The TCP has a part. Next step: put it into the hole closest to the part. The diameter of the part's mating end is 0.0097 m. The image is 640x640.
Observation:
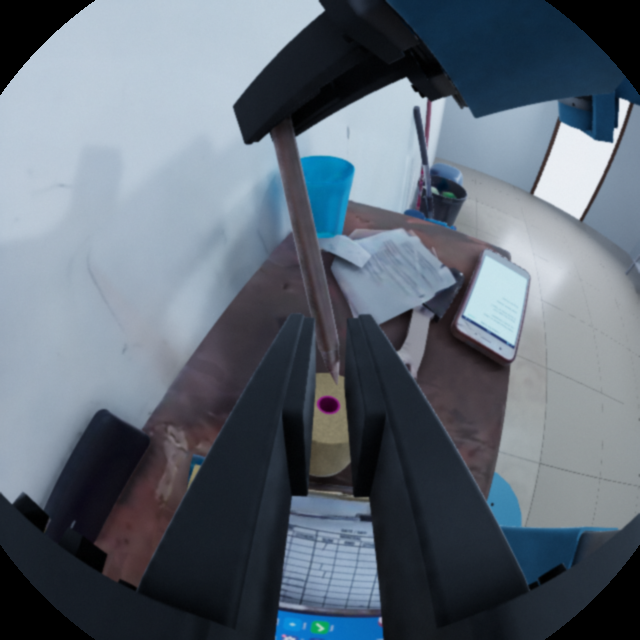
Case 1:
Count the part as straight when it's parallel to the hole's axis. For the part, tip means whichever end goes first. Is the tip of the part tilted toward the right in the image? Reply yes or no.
yes

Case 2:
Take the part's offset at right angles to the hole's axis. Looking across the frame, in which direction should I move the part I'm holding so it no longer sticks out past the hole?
To the left.

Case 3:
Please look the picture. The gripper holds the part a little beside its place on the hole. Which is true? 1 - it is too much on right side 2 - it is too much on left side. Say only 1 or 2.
1

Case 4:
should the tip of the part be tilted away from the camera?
yes

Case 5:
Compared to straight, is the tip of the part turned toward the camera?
Yes

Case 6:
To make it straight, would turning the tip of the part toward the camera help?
No
